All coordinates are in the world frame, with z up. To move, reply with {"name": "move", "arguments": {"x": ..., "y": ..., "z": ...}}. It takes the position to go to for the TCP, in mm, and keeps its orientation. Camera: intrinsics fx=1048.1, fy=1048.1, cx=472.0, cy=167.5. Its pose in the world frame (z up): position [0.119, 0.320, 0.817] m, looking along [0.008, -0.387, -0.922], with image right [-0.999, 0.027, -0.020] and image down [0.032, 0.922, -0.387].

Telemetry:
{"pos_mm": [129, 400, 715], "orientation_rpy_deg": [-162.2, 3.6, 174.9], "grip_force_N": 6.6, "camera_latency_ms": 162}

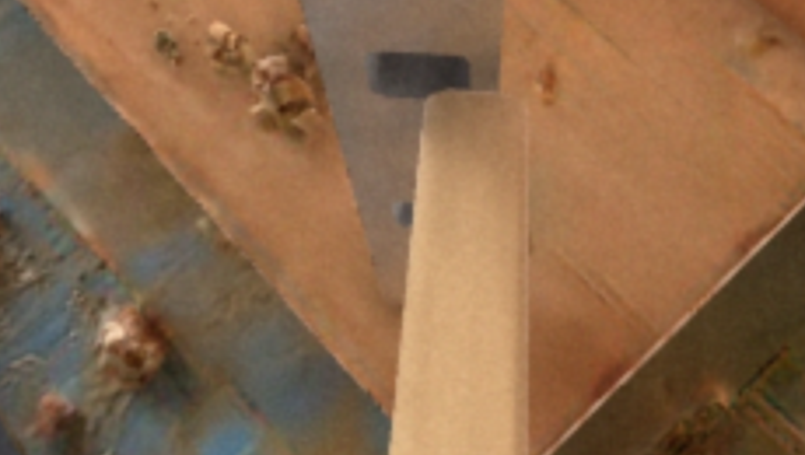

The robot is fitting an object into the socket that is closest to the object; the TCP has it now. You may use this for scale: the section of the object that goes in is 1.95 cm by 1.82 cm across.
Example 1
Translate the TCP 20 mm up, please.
{"name": "move", "arguments": {"x": 129, "y": 400, "z": 735}}
